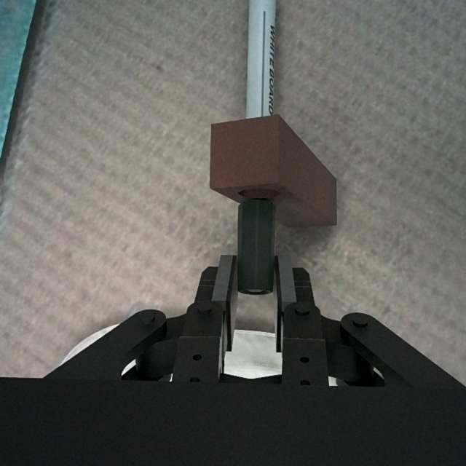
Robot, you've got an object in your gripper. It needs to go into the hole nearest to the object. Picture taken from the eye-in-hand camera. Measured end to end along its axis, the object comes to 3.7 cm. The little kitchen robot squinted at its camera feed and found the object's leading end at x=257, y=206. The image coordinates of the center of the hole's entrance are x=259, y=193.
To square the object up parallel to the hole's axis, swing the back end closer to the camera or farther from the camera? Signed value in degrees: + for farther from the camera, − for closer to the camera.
9
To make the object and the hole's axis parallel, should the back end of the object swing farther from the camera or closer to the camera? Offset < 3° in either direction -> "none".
Farther
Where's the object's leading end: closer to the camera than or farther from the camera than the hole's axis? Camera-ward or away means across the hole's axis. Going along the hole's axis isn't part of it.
Farther
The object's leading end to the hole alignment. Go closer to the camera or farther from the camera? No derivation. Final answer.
Closer
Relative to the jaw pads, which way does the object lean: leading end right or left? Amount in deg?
0°
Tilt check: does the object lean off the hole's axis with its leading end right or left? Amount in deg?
0°
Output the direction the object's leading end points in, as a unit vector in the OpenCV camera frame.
[0.03, -0.95, 0.30]
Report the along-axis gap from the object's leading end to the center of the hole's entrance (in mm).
2.5 mm
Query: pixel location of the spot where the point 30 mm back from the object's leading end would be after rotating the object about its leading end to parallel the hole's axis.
x=256, y=277
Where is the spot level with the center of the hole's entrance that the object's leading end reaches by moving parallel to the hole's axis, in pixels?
x=257, y=200
